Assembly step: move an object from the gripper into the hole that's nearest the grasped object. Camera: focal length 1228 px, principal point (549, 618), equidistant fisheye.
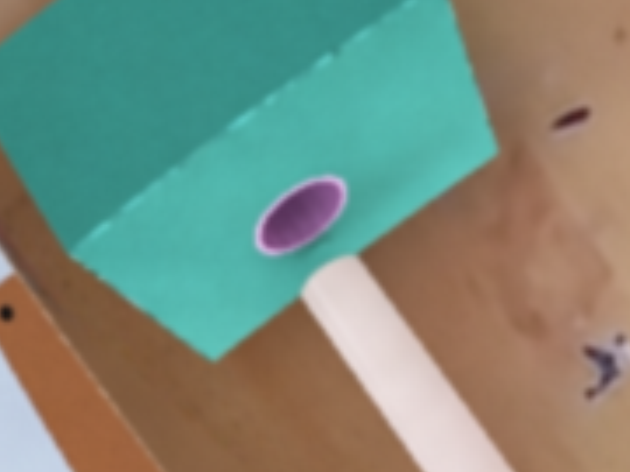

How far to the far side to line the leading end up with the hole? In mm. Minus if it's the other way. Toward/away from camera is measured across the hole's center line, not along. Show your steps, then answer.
Leading end at (330, 278), hole at (301, 216)
Gap along the axis ≈ 8.1 mm
Pushed straight in, it lands at (303, 241)
Its miss has a component of 22.2 px to the far side
Scale that way ≈ 2.97 px/mm
Offset = 22.2 / 2.97 = 7.5 mm
Answer: -7.5
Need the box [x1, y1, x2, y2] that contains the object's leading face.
[301, 254, 359, 301]
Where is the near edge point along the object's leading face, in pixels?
(321, 265)
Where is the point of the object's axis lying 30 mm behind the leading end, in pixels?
(435, 423)
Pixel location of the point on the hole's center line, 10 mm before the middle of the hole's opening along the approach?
(335, 262)
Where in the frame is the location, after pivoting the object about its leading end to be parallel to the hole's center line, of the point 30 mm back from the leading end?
(437, 423)
